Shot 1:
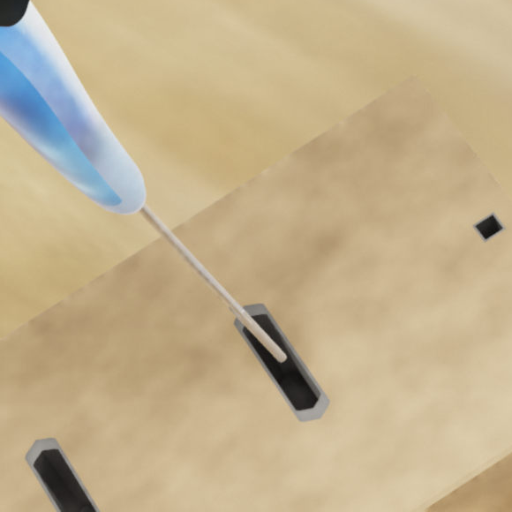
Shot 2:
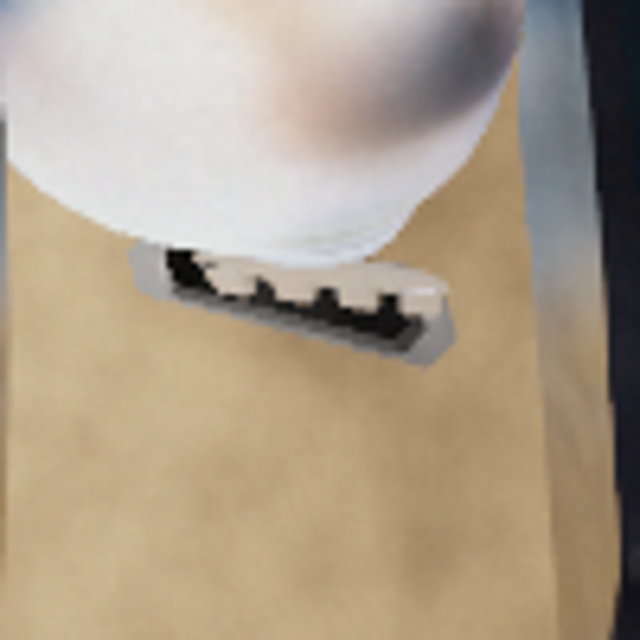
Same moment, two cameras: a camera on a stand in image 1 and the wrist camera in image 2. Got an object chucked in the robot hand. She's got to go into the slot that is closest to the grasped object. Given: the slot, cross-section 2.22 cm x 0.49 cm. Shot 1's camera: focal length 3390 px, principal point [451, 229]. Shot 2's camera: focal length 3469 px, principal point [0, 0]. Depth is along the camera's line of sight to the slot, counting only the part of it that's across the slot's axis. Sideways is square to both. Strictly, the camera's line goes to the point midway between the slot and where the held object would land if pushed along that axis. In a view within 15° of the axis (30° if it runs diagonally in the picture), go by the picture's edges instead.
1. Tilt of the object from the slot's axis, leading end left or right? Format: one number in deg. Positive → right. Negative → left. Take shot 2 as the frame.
3
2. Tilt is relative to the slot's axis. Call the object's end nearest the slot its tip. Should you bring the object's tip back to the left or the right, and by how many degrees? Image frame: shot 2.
The left, 3°
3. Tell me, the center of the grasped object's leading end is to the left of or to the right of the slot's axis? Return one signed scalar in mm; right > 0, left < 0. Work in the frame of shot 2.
3
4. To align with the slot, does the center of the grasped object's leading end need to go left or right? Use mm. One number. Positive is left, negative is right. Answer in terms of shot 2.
3
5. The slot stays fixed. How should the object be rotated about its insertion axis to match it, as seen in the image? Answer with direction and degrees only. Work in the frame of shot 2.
clockwise 8 degrees
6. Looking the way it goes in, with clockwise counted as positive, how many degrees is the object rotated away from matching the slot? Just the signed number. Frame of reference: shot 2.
-8
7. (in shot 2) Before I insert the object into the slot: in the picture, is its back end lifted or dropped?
Lifted
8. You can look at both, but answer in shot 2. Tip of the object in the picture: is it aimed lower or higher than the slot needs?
lower
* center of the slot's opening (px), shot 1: [281, 361]
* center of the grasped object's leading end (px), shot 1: [253, 328]
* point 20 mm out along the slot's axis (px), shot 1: [245, 299]
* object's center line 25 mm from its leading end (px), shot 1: [197, 268]
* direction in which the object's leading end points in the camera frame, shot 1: [0.30, 0.40, 0.87]
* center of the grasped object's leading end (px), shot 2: [327, 295]
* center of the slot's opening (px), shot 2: [292, 294]
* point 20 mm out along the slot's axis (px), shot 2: [295, 306]
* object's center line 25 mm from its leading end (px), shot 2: [317, 261]
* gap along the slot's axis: 9 mm
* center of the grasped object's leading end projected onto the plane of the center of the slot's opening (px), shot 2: [325, 290]
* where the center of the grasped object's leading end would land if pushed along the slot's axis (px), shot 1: [269, 354]
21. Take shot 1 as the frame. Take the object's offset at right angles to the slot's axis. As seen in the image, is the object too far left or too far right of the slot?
Too far left
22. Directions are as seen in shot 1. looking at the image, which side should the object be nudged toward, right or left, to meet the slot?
right
